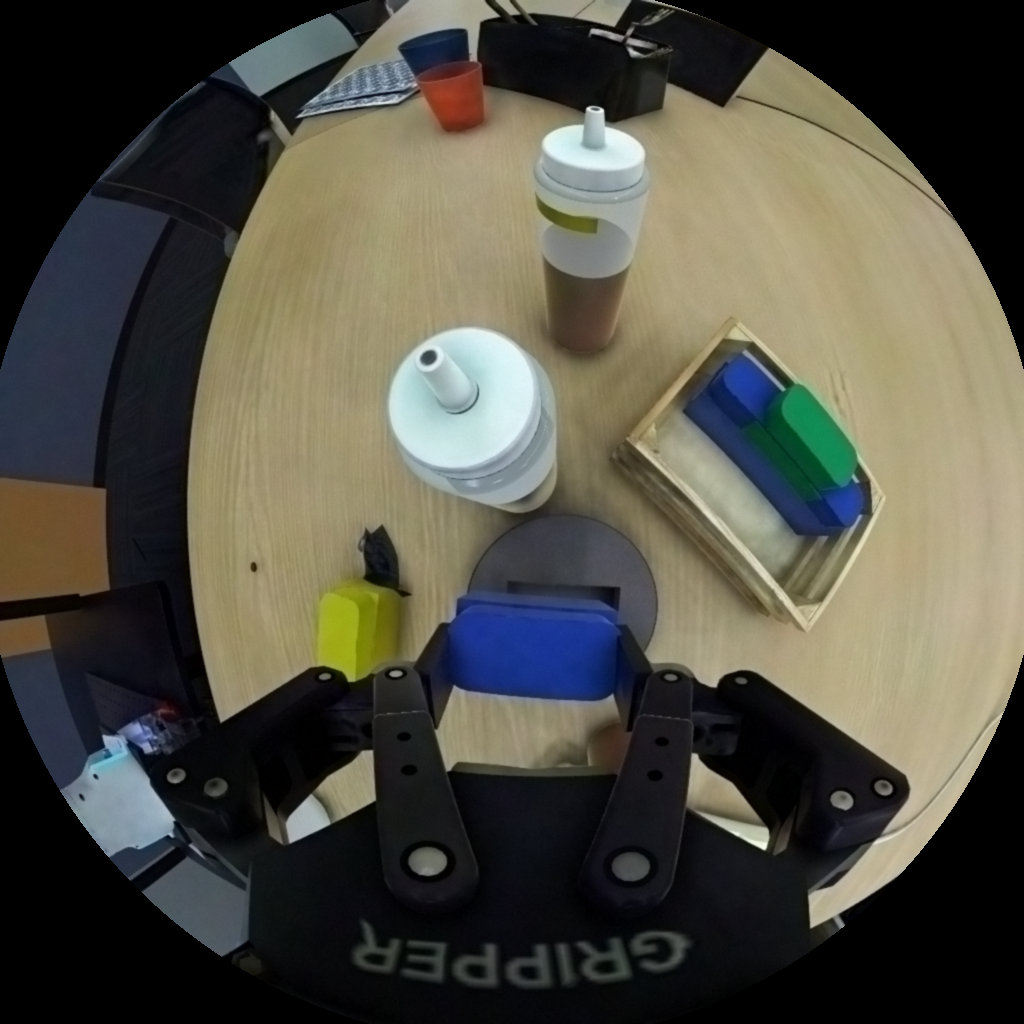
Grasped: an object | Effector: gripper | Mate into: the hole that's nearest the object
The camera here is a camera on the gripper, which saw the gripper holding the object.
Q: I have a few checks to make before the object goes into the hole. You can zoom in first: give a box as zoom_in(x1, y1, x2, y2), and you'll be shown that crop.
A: zoom_in(340, 470, 620, 750)
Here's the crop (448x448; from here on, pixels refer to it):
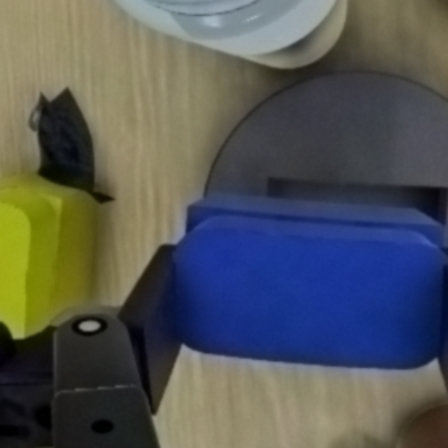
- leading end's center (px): (310, 251)
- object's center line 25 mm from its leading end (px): (310, 268)
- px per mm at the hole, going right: 2.8
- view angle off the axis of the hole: 13°
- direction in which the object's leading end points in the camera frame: [0.05, 0.13, 0.99]
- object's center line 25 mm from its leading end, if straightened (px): (304, 276)
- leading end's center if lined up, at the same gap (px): (356, 251)
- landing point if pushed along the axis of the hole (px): (315, 227)
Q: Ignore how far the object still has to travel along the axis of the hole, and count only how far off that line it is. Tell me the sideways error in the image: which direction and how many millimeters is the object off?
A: Left, 14.0 mm
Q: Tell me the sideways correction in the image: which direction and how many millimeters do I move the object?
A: Right, 14.0 mm
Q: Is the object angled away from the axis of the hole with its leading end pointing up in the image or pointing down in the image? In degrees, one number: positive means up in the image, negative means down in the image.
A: -5
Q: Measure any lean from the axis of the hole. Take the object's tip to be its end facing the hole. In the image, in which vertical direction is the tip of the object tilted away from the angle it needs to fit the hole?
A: Down
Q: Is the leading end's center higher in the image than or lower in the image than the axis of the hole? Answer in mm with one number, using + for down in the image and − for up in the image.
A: 0.2
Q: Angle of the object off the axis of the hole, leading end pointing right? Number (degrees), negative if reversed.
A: -4
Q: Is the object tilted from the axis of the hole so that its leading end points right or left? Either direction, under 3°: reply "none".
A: left
